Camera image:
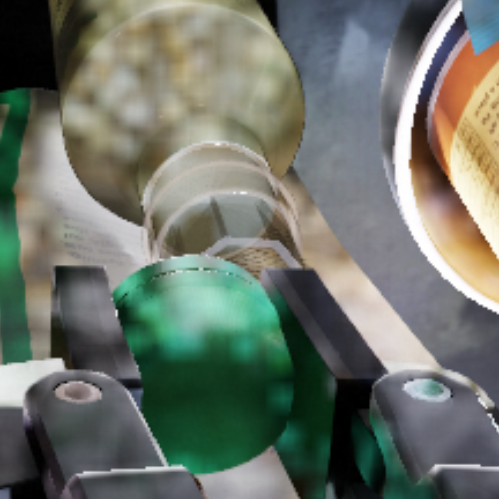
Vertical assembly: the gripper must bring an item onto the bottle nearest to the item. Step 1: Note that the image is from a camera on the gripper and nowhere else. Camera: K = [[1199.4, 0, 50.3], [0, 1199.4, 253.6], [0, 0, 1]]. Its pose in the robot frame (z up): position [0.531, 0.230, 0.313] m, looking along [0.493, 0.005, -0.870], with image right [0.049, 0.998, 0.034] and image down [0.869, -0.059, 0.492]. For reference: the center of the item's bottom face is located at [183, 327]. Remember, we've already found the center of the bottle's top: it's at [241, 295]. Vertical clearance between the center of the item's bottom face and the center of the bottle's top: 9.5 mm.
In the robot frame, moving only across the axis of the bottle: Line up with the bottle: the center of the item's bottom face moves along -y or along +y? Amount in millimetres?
+y, 10 mm

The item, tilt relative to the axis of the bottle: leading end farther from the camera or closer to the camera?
Closer

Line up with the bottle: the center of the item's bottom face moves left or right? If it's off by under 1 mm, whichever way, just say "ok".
Right

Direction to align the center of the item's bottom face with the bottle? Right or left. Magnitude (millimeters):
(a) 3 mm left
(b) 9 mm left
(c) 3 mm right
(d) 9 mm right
d

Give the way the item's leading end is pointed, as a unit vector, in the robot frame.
[-0.08, -0.03, -1.00]

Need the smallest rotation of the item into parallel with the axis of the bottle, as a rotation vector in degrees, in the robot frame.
[1, -5, 0]

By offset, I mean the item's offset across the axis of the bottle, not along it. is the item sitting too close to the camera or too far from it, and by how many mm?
too close to the camera, 4 mm

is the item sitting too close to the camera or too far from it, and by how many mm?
too close to the camera, 4 mm

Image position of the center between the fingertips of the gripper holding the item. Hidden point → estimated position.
[178, 328]

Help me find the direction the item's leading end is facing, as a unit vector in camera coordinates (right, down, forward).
[-0.06, -0.56, 0.83]

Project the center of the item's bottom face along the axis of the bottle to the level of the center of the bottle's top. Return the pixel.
[175, 292]

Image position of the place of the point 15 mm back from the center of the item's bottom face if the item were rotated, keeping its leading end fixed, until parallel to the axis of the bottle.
[198, 389]

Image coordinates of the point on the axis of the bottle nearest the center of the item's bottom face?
[252, 330]

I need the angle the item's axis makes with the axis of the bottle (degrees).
5 degrees
